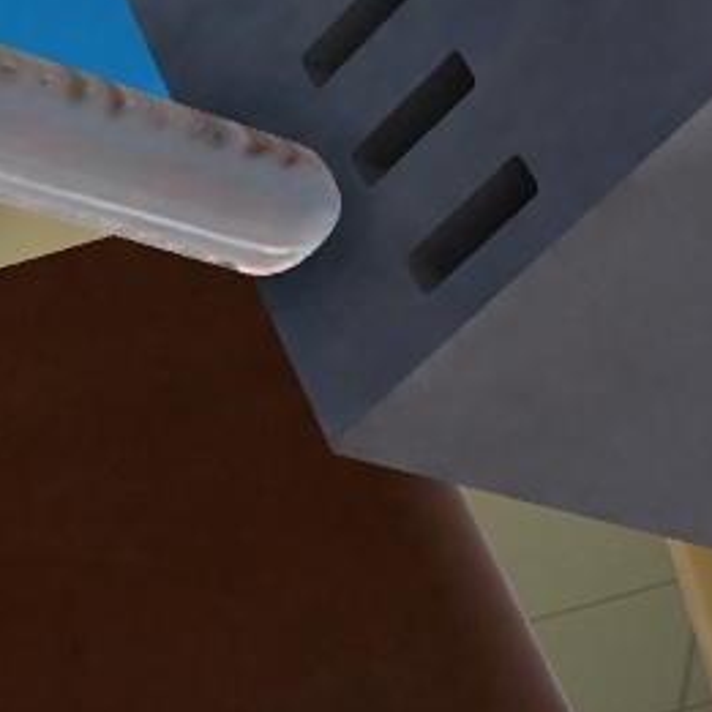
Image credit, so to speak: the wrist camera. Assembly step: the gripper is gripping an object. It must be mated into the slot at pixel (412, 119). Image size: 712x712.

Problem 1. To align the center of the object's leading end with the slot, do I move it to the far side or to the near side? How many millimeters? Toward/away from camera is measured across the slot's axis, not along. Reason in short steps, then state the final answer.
Leading end at [322, 229], slot at [412, 119]
Gap along the axis ≈ 3.0 mm
Pushed straight in, it lands at [352, 238]
Its miss has a component of 20.7 px to the far side
Scale that way ≈ 10.58 px/mm
Offset = 20.7 / 10.58 = 2.0 mm
Answer: Near side, 2.0 mm
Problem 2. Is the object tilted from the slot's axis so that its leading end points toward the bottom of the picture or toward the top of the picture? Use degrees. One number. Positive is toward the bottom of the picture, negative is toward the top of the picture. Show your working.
Leading end at [322, 229]
20 mm back along its center line: [107, 162]
If it were straight, that would be at [105, 161]
The difference has a component of 0.3 px toward the bottom of the picture
At about 15.3 px/mm, that's 0.3 / 15.3 = 0.0 mm
Its back end leans asin(0.0 / 20) = 0° that way
Answer: 0
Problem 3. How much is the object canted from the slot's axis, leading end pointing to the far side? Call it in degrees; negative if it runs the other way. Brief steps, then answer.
If it were straight, the object would be seen about 46° from end-on
It's seen about 45° from end-on
Its back end leans 46 - 45 = 1° to the near side, so its leading end points to the far side
Answer: 1
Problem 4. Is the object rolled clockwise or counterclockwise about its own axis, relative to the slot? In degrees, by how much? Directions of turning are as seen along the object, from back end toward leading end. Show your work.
Across its leading end, its midline runs from [295, 266] to [349, 191]
Matched to the slot, that would run from [291, 259] to [354, 198]
So it's rolled about 12° counterclockwise
Answer: Counterclockwise, 12 deg
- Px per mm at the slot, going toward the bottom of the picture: 14.4
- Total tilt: 1 deg
